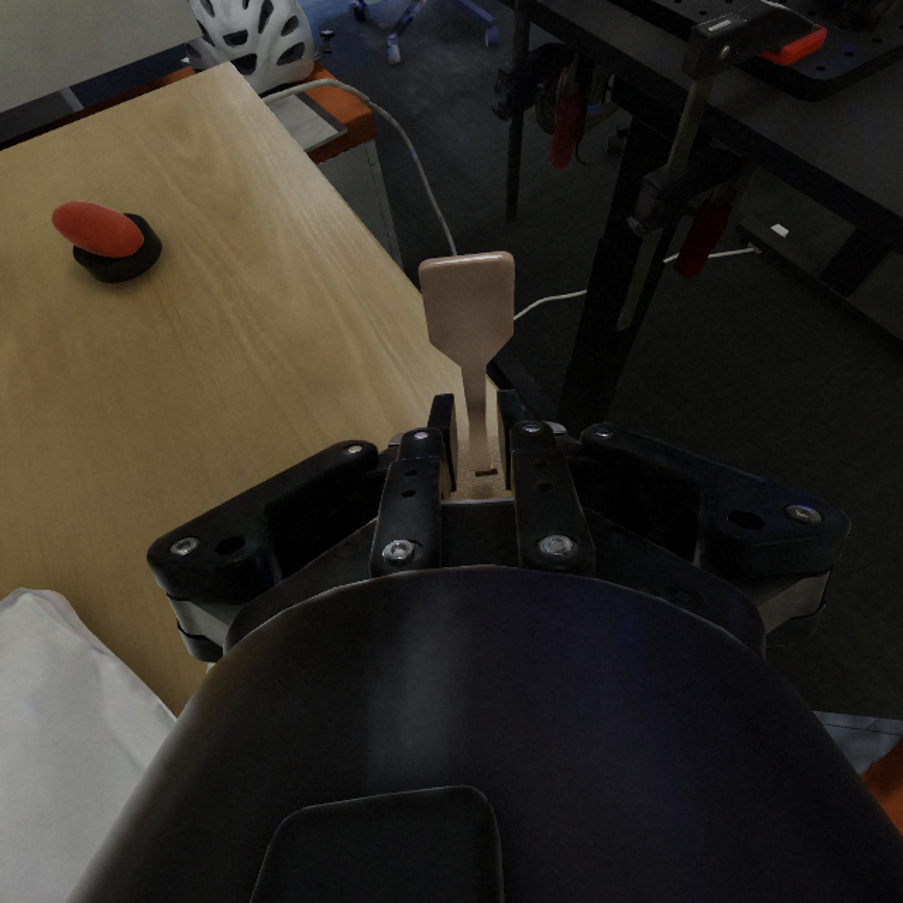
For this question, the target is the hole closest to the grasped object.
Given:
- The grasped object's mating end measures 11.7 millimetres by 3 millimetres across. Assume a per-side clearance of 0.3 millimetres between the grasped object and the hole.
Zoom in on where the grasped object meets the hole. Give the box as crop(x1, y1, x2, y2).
crop(400, 380, 550, 530)
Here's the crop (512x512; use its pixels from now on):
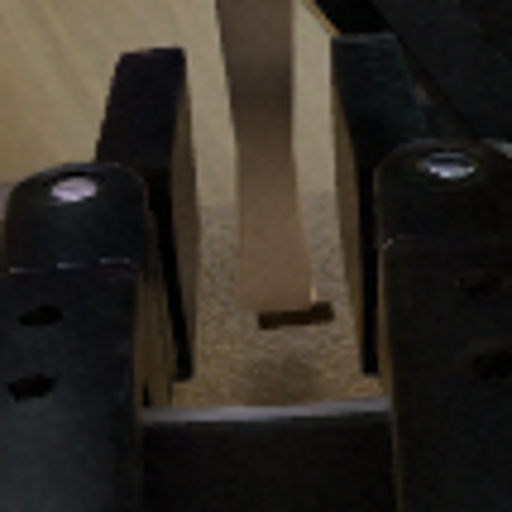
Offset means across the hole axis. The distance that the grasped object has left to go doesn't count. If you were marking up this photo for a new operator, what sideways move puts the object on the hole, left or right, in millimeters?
Right, 2.8 mm
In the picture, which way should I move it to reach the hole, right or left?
right
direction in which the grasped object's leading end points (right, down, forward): [0.08, 0.36, 0.93]
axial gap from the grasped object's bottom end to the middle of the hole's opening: 9.1 mm
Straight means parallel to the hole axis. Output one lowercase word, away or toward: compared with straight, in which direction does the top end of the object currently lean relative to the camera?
toward
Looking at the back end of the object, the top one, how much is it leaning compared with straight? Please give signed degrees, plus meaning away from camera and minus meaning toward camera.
-5°
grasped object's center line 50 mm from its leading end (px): [267, 175]
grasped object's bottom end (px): [276, 304]
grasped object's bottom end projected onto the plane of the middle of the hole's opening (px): [278, 327]
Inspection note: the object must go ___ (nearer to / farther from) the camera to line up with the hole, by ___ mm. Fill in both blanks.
Farther from, 1.8 mm
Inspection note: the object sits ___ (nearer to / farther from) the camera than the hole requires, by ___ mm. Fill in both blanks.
Nearer to, 1.8 mm
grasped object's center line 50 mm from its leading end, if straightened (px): [264, 144]
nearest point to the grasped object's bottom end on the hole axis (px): [293, 292]
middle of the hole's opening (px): [295, 315]
